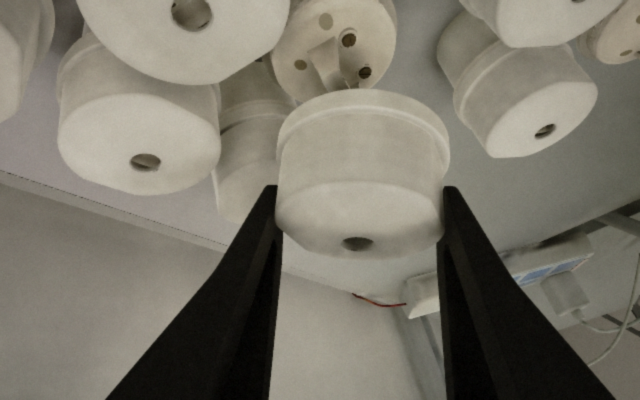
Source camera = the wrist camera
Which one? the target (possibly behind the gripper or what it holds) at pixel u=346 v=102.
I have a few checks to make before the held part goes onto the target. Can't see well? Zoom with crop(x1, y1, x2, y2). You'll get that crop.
crop(250, 40, 540, 330)
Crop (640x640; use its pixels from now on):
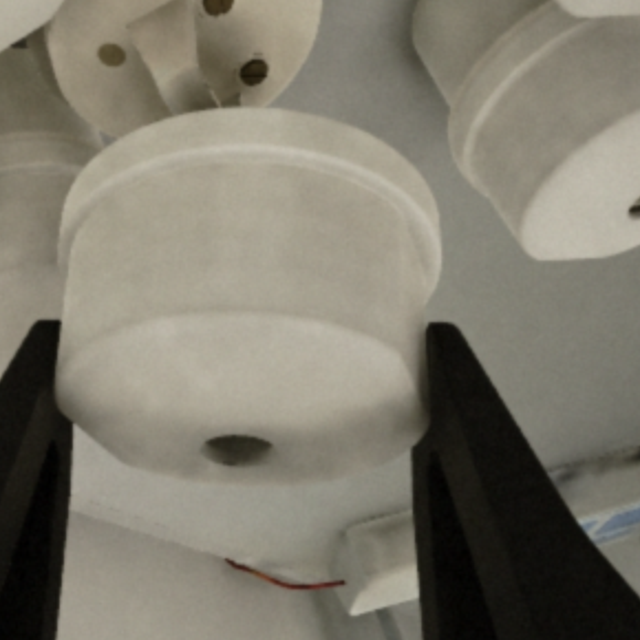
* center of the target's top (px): (213, 138)
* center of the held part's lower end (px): (245, 242)
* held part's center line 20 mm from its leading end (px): (241, 369)
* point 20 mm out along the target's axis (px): (255, 242)
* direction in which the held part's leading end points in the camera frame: [0.08, -0.86, 0.50]
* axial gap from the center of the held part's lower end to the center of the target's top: 16.4 mm
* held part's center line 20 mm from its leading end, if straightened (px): (293, 362)
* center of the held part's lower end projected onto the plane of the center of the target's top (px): (212, 159)

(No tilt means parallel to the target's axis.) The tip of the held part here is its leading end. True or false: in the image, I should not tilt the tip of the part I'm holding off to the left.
False

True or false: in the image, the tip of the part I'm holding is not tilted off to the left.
True

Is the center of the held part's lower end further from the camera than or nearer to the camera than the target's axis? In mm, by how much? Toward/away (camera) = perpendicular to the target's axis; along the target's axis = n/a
4.0 mm further

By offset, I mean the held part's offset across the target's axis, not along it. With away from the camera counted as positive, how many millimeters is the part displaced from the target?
4.0 mm

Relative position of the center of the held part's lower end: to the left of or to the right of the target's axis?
left

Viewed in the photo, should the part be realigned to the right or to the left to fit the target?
Right
